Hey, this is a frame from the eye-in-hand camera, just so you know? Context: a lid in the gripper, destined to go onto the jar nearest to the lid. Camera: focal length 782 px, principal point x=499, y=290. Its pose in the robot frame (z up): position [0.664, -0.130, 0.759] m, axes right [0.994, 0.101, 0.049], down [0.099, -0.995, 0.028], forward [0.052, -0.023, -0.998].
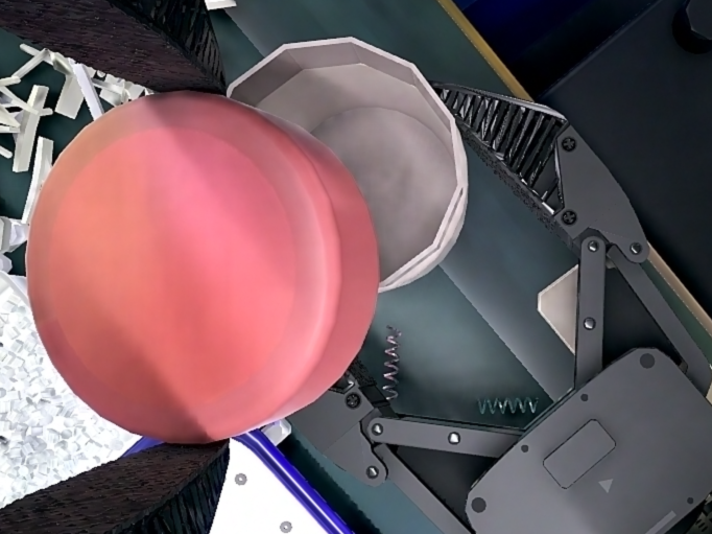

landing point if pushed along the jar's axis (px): x=255, y=268
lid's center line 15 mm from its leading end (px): x=199, y=268

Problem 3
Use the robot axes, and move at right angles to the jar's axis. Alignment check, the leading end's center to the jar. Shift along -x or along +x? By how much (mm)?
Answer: 18.9 mm +x

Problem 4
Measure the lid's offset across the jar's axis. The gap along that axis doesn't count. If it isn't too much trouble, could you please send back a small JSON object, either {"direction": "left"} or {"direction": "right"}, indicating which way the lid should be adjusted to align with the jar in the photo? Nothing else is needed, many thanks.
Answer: {"direction": "right"}
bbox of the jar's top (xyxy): [204, 38, 460, 293]
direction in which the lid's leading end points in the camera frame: [0.22, -0.03, 0.97]
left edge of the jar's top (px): x=203, y=165
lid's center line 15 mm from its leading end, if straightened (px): x=216, y=268

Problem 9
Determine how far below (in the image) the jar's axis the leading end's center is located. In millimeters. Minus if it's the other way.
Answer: 28.5

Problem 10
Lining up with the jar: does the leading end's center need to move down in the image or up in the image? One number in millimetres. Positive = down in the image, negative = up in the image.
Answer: -28.5

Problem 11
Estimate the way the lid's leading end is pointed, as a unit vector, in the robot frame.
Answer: [0.27, 0.03, -0.96]

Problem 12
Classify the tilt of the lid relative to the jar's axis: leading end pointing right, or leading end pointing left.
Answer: right

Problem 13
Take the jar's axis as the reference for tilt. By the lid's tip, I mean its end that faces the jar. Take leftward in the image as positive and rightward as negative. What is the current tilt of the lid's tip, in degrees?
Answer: -16°

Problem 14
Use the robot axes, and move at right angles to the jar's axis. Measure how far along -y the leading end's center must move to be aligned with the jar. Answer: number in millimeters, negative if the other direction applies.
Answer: -30.5

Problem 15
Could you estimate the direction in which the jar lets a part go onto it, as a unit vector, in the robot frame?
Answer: [0.00, 0.00, -1.00]

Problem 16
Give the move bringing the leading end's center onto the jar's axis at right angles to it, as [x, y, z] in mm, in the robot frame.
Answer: [18.9, 30.5, 0.0]
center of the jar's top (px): x=334, y=166
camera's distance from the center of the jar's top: 22.7 cm
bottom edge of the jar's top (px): x=334, y=295
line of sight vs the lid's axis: 31°
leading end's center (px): x=234, y=268
